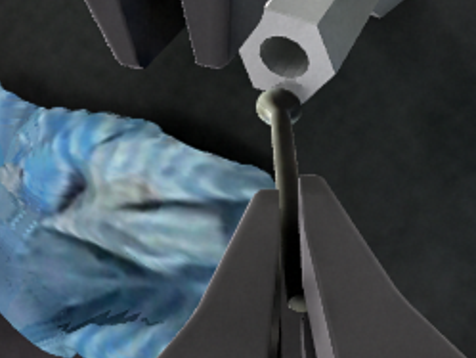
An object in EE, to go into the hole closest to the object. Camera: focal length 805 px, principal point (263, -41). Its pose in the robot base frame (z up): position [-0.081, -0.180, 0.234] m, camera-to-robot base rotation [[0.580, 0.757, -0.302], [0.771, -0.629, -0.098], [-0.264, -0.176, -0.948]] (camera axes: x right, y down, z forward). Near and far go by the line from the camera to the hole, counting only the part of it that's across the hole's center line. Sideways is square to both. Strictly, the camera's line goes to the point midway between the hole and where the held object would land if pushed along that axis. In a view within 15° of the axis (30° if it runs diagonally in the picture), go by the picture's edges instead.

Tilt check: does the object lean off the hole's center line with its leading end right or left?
left
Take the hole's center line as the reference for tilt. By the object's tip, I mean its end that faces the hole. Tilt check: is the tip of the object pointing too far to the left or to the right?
left
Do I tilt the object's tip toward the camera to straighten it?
Yes.
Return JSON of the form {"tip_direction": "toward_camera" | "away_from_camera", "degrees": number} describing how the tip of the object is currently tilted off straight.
{"tip_direction": "away_from_camera", "degrees": 14}
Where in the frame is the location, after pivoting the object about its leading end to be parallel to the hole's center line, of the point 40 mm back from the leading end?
(176, 260)
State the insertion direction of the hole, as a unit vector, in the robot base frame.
[-0.33, 0.43, -0.84]
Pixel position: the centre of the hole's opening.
(284, 57)
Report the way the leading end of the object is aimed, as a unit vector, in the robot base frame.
[-0.54, 0.12, -0.83]
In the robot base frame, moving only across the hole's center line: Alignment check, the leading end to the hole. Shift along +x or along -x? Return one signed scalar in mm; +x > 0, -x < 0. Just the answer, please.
-5
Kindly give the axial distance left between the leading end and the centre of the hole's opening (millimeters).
3 mm
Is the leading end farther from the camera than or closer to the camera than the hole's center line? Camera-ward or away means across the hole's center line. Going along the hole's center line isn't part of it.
farther
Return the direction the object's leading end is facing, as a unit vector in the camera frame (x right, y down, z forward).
[0.00, -0.34, 0.94]
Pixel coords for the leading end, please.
(279, 104)
